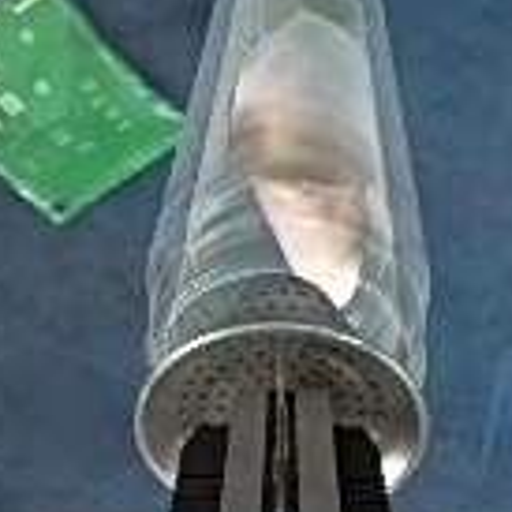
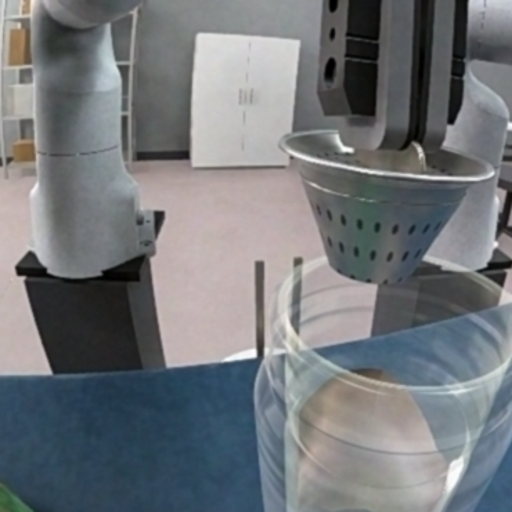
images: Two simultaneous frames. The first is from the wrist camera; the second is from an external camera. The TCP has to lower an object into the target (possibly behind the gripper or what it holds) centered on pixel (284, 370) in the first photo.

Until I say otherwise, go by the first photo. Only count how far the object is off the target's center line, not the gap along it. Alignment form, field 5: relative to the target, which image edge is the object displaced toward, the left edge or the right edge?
Left edge
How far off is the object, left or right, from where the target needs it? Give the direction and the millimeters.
0.7 mm left
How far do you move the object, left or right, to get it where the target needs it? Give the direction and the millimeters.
0.7 mm right
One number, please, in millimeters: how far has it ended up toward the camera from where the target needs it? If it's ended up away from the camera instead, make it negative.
+15.6 mm
